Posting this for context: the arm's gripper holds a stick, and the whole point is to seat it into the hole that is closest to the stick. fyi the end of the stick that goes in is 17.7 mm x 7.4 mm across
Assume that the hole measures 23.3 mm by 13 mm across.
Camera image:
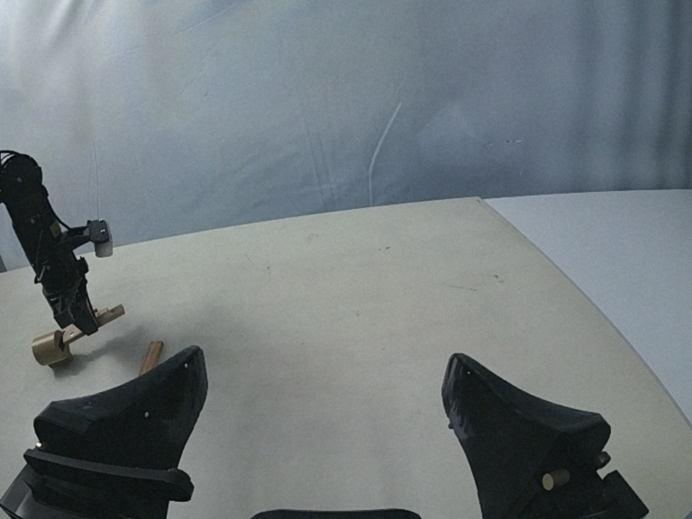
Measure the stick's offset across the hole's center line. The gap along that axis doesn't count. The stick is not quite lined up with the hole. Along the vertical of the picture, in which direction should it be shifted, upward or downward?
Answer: Downward
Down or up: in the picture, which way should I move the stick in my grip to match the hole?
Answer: down
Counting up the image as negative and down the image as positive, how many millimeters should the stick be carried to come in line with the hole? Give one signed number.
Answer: +3.3 mm
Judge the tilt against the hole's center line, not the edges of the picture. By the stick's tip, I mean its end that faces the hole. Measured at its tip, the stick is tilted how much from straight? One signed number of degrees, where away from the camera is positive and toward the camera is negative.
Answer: -12°
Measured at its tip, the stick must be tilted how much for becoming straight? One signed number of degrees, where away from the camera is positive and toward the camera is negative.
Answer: +12°
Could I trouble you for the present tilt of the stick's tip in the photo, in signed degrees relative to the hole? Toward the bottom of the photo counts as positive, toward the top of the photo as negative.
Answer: +8°
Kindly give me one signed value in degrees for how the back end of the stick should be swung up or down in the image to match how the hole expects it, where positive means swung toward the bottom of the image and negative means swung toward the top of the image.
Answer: +8°
